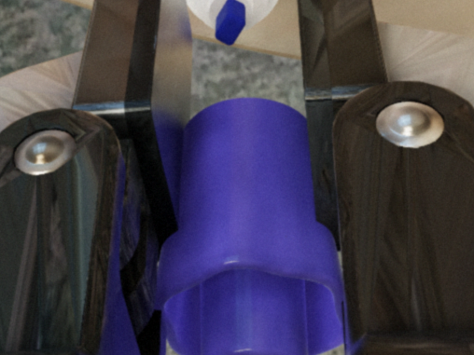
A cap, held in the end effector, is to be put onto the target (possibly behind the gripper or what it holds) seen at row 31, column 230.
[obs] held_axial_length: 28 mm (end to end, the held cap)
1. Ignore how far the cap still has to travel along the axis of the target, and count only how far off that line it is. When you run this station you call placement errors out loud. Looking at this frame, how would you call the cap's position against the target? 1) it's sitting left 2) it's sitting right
2

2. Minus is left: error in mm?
2.3 mm

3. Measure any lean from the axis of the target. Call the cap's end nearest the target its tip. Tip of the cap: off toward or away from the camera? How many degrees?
Toward, 18°

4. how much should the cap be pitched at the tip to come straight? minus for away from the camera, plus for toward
-18°
